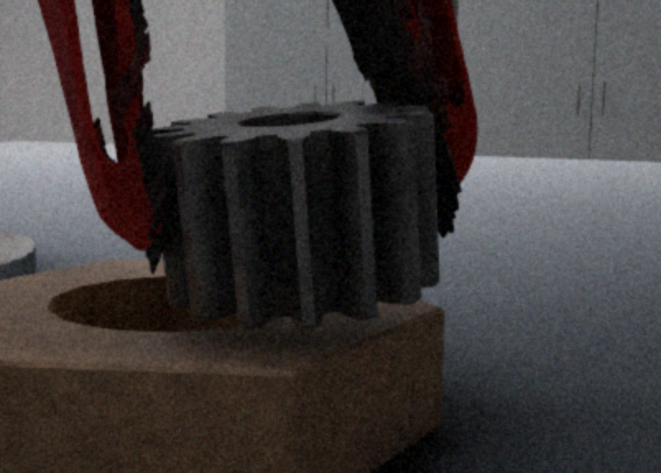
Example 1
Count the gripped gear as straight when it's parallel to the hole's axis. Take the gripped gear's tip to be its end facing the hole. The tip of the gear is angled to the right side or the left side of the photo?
It is angled to the right side.

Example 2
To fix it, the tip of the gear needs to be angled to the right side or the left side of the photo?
It needs to be angled to the left side.

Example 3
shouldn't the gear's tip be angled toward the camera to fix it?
yes

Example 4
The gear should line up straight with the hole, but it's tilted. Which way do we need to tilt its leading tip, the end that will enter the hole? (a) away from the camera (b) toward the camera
b

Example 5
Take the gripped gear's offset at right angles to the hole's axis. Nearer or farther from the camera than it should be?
nearer

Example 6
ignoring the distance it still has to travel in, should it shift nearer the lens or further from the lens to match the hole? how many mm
further from the lens, 12 mm

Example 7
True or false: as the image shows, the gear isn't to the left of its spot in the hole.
True

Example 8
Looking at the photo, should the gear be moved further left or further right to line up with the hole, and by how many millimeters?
Further left, 20 mm
